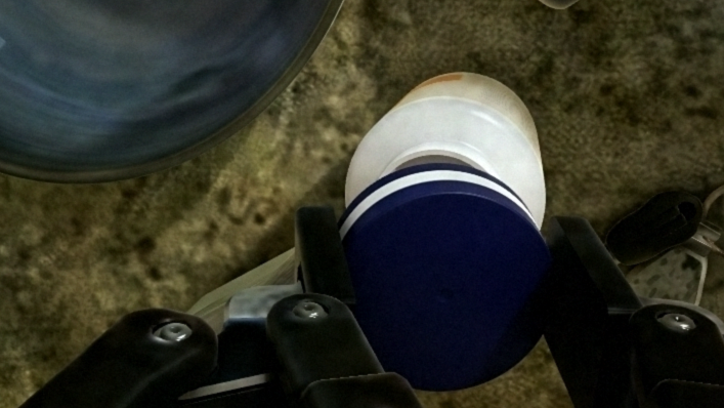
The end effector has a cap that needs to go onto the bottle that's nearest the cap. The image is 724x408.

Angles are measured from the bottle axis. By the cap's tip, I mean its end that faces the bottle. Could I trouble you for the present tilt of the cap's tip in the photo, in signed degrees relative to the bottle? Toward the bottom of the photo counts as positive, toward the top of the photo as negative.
-9°

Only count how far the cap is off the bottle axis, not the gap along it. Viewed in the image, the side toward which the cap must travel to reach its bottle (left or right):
Left

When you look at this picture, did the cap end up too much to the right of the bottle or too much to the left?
right

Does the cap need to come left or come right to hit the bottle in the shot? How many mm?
Left, 3 mm

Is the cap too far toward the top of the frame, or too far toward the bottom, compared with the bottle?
Too far toward the top

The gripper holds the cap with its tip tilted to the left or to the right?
The tip is tilted to the left.

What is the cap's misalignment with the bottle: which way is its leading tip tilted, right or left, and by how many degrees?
Left, 13 degrees

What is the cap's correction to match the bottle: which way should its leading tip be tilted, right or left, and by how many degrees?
Right, 13 degrees
